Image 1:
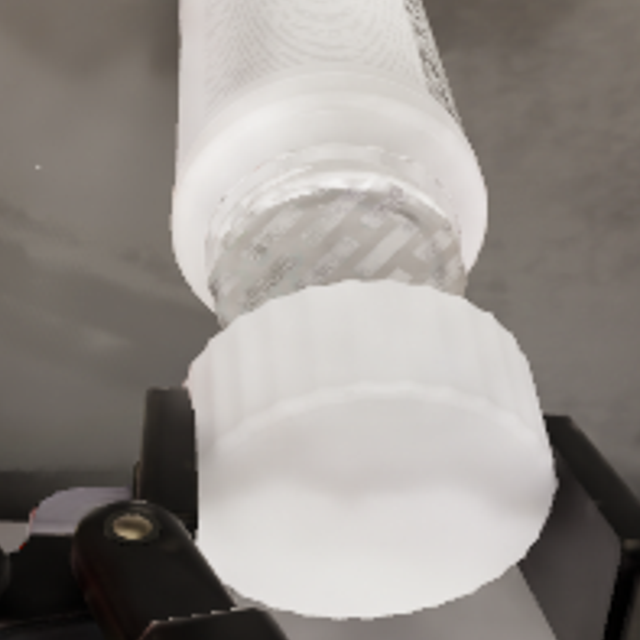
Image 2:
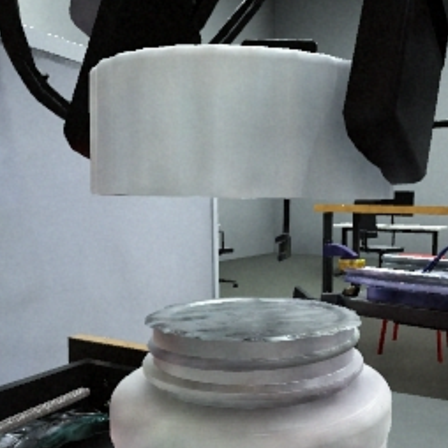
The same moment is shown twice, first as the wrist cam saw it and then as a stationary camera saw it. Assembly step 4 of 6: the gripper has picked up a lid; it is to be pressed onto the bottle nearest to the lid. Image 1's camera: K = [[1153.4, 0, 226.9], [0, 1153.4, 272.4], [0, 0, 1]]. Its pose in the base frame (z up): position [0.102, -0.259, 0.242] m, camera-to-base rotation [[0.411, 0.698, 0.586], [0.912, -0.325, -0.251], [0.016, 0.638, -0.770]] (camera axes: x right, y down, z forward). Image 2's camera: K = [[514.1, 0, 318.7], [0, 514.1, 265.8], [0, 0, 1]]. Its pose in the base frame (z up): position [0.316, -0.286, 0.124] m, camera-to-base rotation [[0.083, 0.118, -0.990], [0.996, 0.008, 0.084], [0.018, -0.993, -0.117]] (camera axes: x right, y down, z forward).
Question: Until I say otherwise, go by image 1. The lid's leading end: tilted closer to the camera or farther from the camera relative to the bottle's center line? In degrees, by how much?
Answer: closer, 1.5°
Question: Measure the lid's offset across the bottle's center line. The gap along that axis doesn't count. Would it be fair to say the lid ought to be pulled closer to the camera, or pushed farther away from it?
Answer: pulled
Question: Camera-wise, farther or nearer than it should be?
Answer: Farther
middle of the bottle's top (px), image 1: (336, 286)
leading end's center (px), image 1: (353, 410)
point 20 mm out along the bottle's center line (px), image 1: (349, 376)
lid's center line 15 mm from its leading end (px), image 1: (365, 492)
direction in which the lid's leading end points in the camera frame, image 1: [-0.02, -0.66, 0.75]
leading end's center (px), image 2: (248, 196)
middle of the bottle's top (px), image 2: (256, 312)
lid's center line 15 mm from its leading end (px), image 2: (247, 109)
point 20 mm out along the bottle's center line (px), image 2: (256, 207)
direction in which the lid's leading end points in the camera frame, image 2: [-0.02, 0.99, 0.14]
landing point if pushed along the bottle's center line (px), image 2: (247, 317)
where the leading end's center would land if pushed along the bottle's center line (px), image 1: (340, 310)
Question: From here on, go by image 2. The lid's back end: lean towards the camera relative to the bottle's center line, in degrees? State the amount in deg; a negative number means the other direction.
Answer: 1.5
